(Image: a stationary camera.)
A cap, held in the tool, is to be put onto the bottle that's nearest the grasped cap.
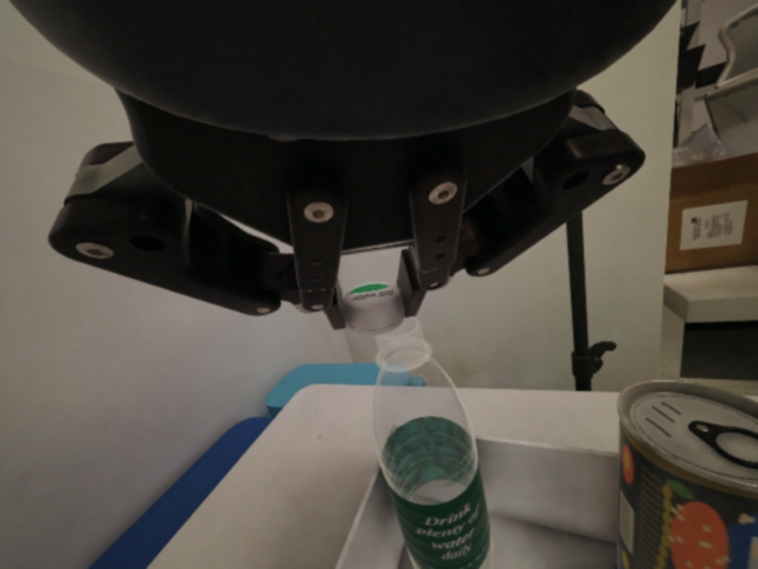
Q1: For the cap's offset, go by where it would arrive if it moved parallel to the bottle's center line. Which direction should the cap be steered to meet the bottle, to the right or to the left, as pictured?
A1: It should be steered to the right.
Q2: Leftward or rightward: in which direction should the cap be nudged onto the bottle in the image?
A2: Rightward
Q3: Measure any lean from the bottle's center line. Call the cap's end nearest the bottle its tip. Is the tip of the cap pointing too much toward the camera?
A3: No
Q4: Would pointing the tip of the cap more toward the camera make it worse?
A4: No
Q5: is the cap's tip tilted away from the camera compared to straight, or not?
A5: yes
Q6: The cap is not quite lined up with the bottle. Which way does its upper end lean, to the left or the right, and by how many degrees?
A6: To the right, 6°
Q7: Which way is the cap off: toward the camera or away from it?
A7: Away from the camera, 6 mm.
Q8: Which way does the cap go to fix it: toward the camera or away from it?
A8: Toward the camera, 6 mm.
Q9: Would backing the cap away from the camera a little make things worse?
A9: Yes
